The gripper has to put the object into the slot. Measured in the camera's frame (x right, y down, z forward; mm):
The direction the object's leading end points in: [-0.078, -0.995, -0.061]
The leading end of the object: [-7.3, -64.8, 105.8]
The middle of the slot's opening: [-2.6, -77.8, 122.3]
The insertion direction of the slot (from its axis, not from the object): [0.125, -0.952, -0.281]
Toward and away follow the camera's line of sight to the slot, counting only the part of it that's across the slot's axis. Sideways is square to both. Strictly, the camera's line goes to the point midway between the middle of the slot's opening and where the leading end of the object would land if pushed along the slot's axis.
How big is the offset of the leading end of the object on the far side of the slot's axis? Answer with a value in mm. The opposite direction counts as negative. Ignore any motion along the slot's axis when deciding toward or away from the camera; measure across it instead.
-19.2
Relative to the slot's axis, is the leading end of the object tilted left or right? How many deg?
10.4° left
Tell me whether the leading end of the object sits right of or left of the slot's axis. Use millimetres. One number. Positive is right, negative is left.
-5.1
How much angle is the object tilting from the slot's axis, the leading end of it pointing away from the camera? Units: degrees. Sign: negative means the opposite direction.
14.0
